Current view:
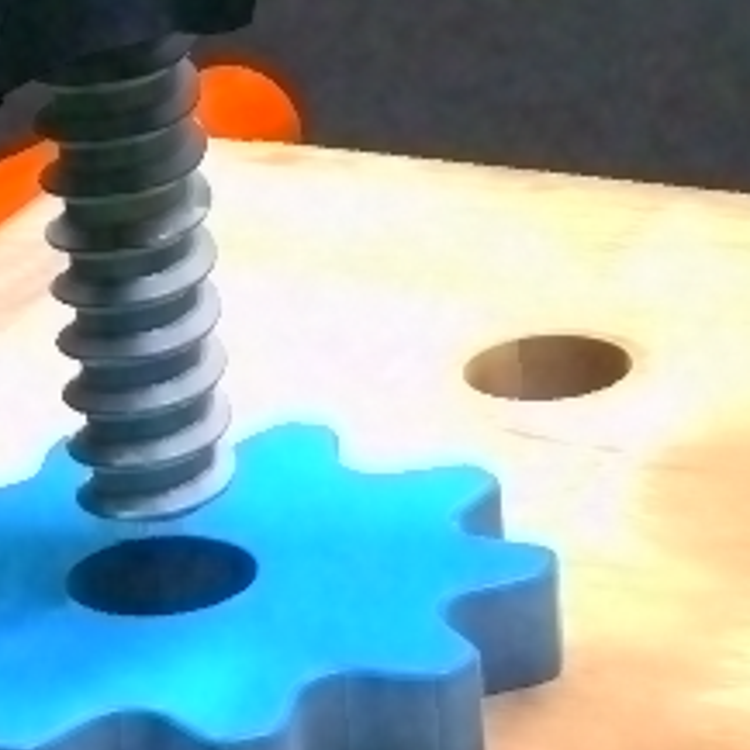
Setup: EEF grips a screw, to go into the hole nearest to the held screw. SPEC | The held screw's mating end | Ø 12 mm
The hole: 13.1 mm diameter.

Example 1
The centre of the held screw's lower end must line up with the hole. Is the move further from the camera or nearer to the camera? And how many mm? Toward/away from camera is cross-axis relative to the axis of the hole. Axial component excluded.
0.0 mm
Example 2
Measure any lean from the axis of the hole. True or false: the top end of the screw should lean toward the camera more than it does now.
False
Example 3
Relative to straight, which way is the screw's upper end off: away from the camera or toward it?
Its upper end is off toward the camera.
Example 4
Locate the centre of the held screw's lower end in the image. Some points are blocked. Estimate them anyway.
(155, 499)
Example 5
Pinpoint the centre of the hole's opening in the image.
(160, 574)
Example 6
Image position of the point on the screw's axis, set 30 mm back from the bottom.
(115, 97)
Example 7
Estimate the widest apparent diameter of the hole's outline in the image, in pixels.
192 px
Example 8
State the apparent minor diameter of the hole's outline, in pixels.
79 px
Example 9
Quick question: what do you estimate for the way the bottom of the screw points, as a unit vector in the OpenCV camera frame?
[0.09, 0.85, 0.52]
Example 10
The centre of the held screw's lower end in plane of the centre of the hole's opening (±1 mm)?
no
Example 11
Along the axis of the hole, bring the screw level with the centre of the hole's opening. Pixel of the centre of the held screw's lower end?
(162, 574)
